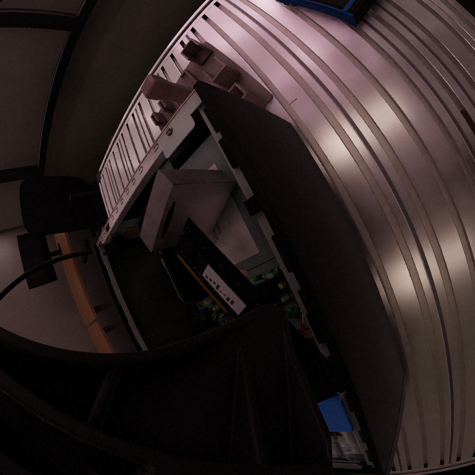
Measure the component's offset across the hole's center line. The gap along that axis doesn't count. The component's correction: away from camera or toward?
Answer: Toward the camera.
